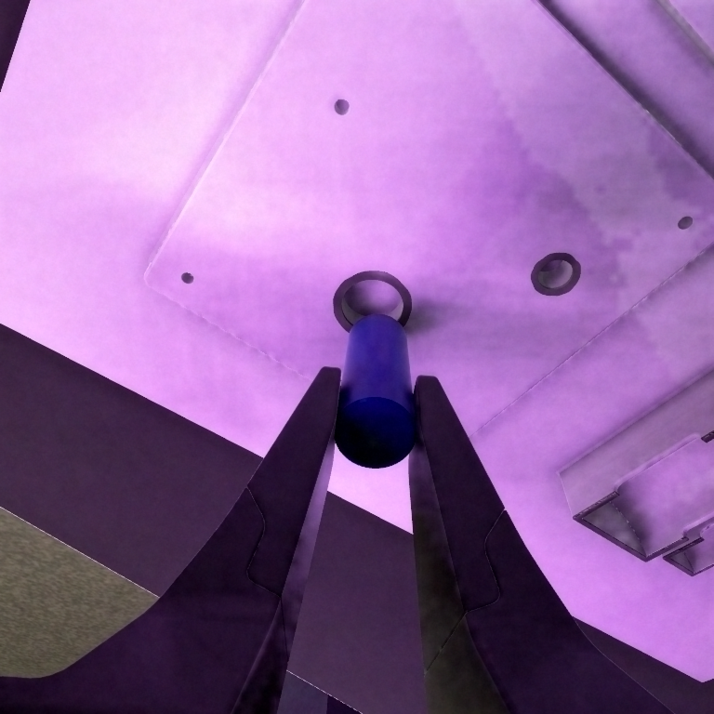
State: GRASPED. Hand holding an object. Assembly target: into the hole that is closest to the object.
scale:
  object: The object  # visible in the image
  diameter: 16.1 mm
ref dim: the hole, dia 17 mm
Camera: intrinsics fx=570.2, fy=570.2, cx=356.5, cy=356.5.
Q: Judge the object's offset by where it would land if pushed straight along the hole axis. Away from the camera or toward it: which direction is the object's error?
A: Away from the camera.

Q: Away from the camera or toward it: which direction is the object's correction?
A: Toward the camera.

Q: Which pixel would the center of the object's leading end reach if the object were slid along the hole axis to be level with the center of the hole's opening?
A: [377, 325]

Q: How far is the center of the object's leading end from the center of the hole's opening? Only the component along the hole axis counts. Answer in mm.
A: 7.5 mm

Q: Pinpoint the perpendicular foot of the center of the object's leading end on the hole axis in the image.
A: [371, 321]

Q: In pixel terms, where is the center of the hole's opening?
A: [372, 306]

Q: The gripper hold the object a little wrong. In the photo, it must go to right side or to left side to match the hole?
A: Left side

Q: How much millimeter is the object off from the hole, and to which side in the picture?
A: 1.8 mm to the right

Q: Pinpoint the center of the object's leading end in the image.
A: [377, 341]

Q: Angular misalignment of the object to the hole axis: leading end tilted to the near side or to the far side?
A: Far side

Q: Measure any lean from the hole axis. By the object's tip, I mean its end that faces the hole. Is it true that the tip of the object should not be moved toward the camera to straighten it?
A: No

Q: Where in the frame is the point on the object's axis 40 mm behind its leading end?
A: [375, 411]

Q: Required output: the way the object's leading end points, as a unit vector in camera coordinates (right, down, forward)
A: [0.04, -0.39, 0.92]

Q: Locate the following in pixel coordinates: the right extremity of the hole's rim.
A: [403, 307]
